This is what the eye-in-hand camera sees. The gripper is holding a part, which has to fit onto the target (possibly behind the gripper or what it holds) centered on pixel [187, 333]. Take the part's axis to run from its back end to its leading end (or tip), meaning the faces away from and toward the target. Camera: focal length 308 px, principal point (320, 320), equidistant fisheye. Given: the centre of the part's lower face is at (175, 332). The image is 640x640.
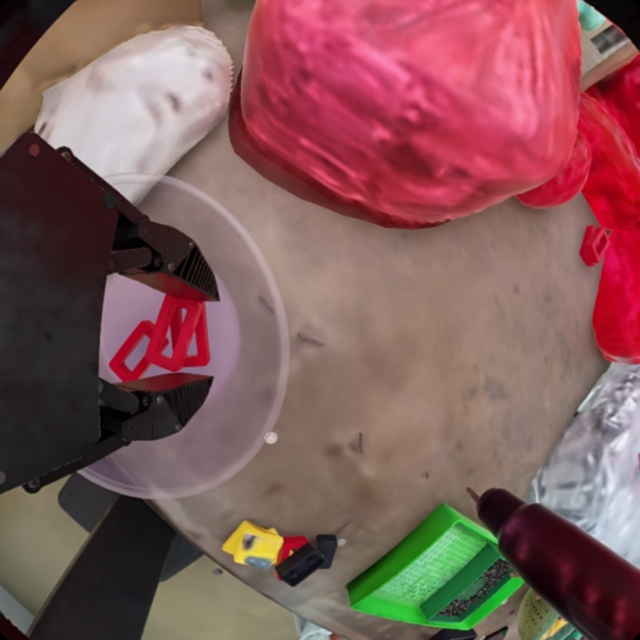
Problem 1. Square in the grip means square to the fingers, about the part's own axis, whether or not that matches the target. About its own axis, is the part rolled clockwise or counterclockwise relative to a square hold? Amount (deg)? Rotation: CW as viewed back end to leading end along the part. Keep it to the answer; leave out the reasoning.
Clockwise, 15°
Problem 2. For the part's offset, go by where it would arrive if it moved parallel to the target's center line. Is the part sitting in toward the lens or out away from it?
out
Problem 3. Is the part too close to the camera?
No.
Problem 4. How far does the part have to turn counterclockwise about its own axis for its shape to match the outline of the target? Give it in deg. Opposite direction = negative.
+24
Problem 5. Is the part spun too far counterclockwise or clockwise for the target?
Clockwise
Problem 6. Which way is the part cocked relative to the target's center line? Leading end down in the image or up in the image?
Down
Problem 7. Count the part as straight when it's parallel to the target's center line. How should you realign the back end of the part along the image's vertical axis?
Tilt it down
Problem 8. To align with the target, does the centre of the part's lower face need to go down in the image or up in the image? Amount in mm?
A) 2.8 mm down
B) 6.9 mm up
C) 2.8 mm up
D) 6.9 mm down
A
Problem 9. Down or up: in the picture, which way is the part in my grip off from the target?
up
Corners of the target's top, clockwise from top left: (167, 299), (201, 295), (208, 366), (174, 368)
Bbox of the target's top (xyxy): [167, 295, 208, 368]
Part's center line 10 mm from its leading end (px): (171, 331)
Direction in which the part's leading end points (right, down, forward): [-0.17, 0.08, 0.98]
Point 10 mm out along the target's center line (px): (182, 334)
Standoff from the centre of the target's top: 3.6 mm
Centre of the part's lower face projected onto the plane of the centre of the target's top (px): (177, 332)
